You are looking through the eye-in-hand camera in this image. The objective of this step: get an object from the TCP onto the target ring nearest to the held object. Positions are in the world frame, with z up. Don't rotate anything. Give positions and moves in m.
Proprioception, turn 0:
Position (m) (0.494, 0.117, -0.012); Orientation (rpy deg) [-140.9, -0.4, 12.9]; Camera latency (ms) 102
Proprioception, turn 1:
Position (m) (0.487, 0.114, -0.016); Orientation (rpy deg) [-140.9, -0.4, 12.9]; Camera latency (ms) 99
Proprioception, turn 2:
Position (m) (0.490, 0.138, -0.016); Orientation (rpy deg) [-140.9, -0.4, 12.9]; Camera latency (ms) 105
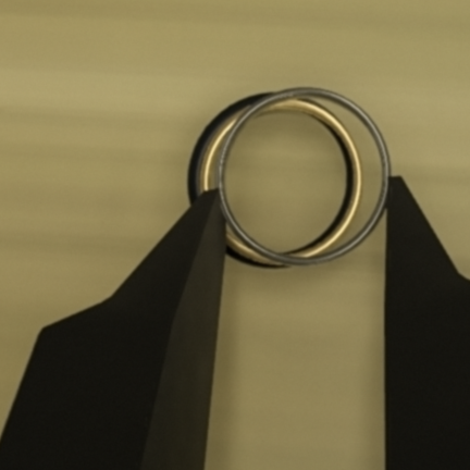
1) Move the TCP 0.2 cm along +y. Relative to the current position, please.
(0.000, 0.002, 0.000)

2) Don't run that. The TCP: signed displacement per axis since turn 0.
(-0.004, 0.021, -0.004)
